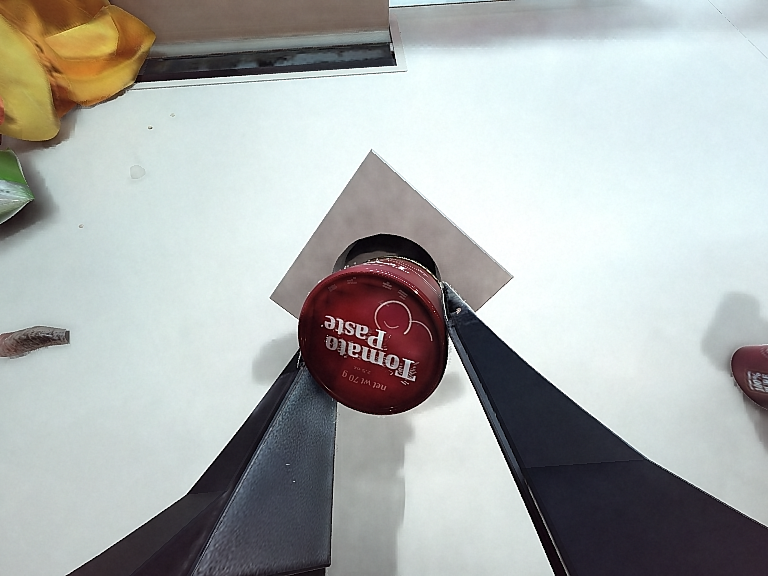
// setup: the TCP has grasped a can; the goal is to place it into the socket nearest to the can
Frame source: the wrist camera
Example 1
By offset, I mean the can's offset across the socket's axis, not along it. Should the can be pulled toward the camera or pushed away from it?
pulled
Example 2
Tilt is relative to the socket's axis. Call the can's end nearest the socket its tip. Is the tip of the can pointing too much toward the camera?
No
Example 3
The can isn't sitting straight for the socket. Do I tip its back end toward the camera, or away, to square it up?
Away
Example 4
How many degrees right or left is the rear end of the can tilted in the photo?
10° left.
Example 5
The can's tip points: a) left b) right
b
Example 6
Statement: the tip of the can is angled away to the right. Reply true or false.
true
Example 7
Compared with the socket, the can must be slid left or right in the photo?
Left
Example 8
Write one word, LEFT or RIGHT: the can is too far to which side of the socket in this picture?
RIGHT
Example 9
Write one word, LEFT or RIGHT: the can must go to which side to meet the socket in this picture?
LEFT
